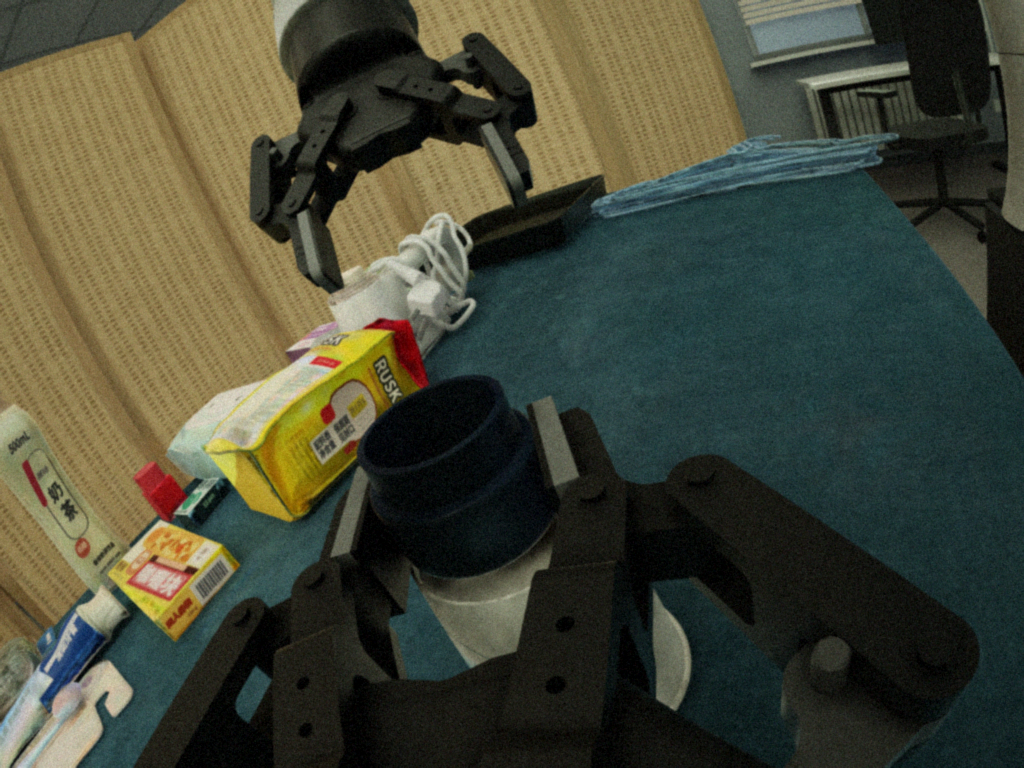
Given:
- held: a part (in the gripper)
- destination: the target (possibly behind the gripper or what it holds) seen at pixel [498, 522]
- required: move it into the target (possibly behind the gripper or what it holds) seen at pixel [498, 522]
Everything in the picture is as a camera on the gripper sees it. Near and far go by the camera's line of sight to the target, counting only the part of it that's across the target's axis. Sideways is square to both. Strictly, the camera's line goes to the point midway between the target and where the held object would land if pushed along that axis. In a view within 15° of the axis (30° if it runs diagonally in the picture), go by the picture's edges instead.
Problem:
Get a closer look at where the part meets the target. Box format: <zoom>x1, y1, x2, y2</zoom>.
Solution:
<zoom>280, 390, 600, 710</zoom>
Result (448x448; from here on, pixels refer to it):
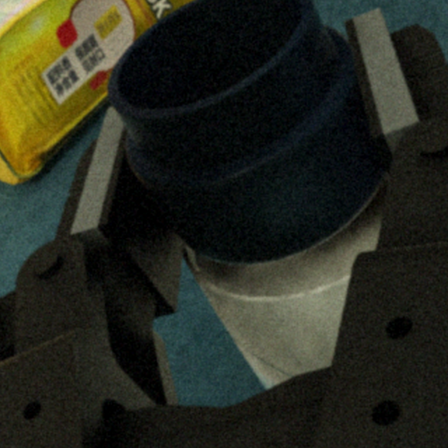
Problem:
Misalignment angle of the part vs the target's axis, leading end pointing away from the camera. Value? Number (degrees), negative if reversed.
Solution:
+1
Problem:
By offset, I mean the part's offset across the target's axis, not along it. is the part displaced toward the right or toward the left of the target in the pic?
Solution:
toward the left
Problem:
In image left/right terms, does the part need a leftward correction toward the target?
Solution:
No
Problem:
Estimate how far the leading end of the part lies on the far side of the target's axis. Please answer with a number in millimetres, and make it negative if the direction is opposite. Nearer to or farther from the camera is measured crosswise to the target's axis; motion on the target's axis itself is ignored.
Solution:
-2.6
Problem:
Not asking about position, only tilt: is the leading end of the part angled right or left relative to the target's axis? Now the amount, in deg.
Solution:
left, 1°
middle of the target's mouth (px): [306, 185]
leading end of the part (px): [282, 179]
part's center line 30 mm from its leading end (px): [209, 46]
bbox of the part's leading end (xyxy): [179, 103, 392, 270]
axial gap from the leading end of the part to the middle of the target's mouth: 6.0 mm
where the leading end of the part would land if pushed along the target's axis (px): [295, 201]
